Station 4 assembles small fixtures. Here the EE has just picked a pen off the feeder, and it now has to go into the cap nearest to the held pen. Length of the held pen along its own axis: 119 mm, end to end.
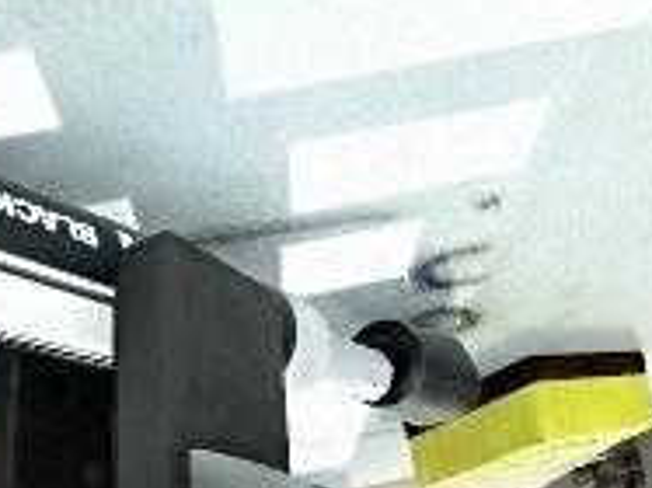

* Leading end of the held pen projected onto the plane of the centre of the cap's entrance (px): (376, 378)
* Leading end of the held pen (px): (369, 375)
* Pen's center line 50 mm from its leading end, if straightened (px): (198, 324)
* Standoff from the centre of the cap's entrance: 3.0 mm
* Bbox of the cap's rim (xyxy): [356, 334, 409, 392]
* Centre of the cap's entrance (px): (382, 363)
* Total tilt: 1 degree
